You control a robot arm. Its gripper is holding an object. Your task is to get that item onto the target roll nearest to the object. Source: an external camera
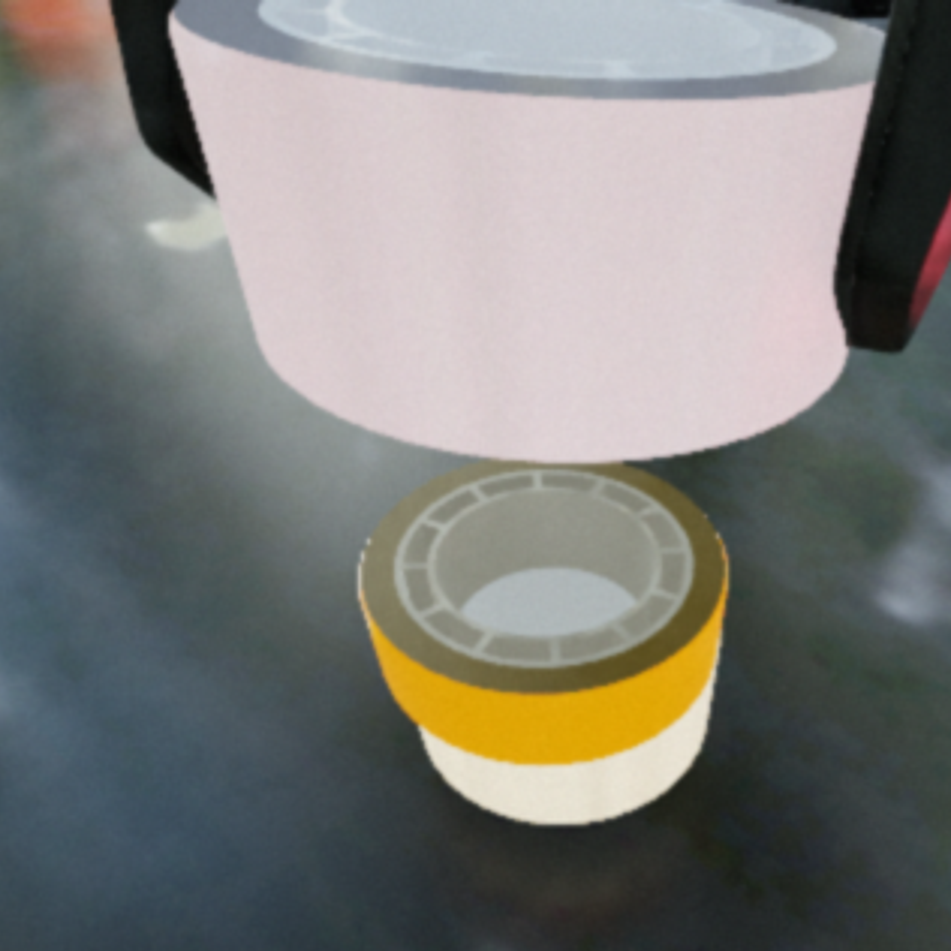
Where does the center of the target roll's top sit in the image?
[545, 557]
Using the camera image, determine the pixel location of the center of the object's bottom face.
[560, 318]
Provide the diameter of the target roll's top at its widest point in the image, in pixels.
370 px
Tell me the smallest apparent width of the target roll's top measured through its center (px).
245 px
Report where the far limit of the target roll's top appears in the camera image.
[540, 450]
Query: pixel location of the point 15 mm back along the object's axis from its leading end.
[556, 65]
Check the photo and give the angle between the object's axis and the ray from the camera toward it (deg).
69 degrees
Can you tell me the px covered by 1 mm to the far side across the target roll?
5.7
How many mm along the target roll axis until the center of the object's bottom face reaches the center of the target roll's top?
31.6 mm
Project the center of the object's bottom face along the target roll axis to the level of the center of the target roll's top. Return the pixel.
[573, 618]
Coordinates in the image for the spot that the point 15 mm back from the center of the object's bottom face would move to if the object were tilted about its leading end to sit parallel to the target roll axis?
[550, 70]
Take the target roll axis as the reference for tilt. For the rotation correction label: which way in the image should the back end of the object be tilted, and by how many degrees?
Left, 2°
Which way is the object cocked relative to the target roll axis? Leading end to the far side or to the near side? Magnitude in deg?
near side, 5 degrees
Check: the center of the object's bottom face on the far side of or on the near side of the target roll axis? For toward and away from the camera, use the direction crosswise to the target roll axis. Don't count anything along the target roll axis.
near side
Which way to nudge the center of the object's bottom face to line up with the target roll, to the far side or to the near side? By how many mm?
far side, 10.2 mm
